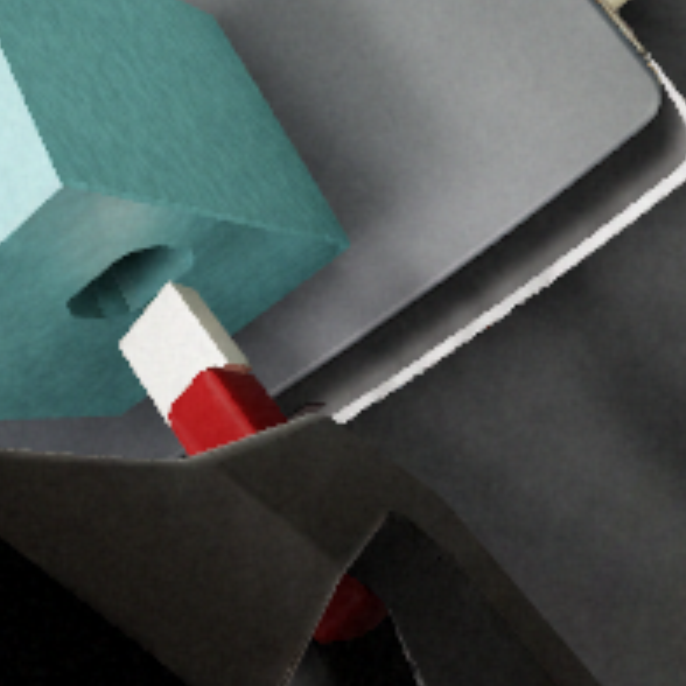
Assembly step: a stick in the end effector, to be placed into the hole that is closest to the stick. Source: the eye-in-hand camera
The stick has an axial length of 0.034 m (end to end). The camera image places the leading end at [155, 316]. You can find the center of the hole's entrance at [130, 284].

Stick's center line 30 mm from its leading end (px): [338, 579]
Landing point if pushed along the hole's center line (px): [137, 278]

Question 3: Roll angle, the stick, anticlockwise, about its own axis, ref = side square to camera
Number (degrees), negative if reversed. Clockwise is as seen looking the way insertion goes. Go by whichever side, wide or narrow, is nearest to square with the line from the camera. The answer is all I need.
28

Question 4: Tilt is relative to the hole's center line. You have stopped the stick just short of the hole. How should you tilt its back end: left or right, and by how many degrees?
Left, 7°

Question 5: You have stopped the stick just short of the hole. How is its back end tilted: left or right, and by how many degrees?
Right, 7°
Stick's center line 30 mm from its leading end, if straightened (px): [302, 619]

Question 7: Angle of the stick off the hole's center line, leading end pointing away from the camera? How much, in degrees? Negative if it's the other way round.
16
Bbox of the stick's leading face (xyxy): [116, 279, 195, 350]

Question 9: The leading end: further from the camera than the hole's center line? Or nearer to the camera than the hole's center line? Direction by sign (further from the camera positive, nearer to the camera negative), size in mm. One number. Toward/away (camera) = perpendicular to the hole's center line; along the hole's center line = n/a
-1
